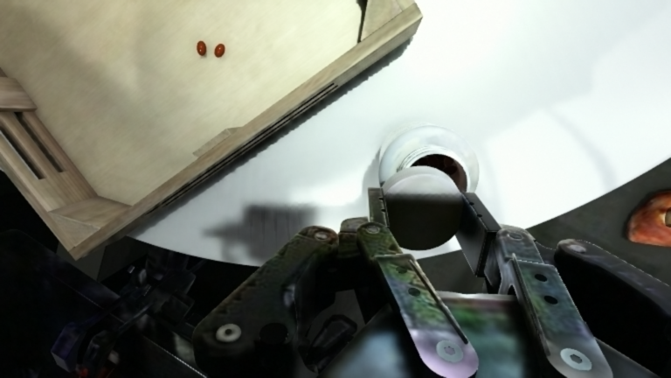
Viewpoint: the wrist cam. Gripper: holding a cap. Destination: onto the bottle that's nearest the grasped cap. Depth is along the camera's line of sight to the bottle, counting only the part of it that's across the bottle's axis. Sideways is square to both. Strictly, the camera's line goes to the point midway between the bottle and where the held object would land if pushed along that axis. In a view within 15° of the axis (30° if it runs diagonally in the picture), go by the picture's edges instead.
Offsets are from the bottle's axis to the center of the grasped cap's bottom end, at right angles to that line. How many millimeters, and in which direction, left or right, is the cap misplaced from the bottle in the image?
12 mm, left

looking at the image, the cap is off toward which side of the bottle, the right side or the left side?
the left side

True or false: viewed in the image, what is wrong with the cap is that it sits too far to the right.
False

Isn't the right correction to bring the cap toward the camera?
Yes

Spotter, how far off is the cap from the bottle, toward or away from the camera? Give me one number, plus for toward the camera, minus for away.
-3 mm

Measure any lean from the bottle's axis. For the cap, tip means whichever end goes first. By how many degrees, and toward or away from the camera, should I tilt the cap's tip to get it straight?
11.2 degrees, away from the camera.

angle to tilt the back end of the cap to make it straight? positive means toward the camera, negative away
+11.2°
